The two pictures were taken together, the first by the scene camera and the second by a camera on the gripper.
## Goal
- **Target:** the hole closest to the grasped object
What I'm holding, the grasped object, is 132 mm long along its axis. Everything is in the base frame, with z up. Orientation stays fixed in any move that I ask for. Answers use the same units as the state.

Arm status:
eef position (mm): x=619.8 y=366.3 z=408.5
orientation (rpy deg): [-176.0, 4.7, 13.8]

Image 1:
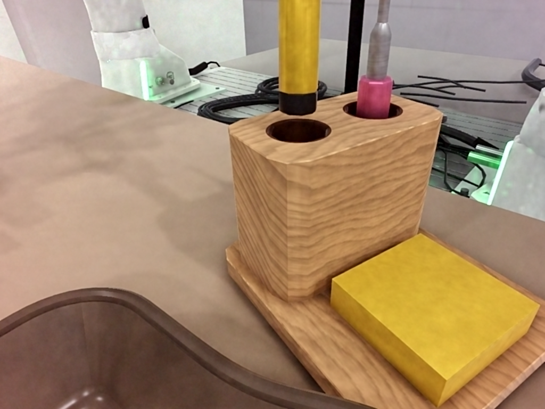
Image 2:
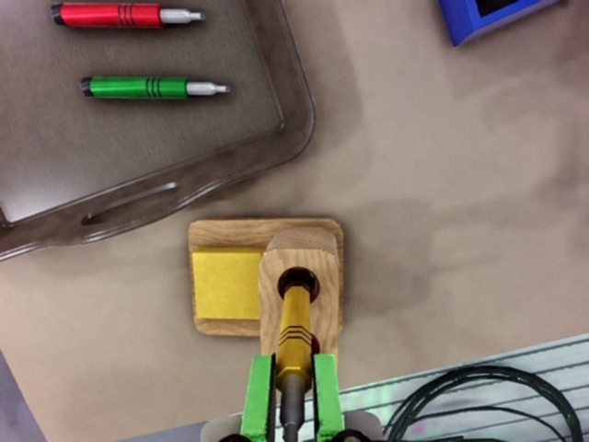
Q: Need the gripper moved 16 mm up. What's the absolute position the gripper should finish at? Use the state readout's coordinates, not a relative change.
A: x=619.8 y=366.3 z=424.5
